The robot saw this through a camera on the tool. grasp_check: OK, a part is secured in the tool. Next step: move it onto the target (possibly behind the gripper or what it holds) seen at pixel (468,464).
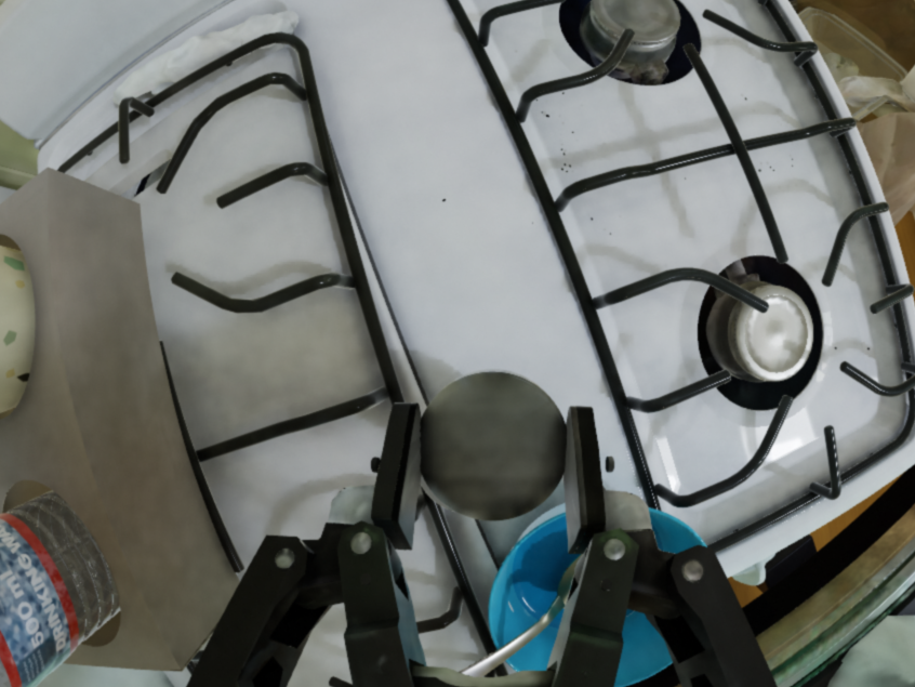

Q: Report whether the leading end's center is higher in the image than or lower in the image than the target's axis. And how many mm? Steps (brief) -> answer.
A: Leading end at (492, 439), target at (468, 464)
Gap along the axis ≈ 14.3 mm
Pushed straight on, it lands at (492, 430)
Its miss has a component of 33.7 px toward the top of the picture
Scale that way ≈ 2.78 px/mm
Offset = 33.7 / 2.78 = 12.1 mm
Answer: 12.1 mm higher

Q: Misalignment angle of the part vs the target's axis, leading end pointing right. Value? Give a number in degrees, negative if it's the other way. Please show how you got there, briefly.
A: Leading end at (492, 439)
10 mm back along its center line: (492, 446)
If it were straight, that would be at (492, 447)
The difference has a component of 0.1 px left
At about 3.39 px/mm, that's 0.1 / 3.39 = 0.0 mm
Its back end leans asin(0.0 / 10) = 0° that way
Answer: 0
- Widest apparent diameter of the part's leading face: 141 px
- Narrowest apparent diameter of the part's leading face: 136 px
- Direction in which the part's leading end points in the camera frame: [-0.01, -0.09, 1.00]
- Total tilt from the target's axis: 1 degree
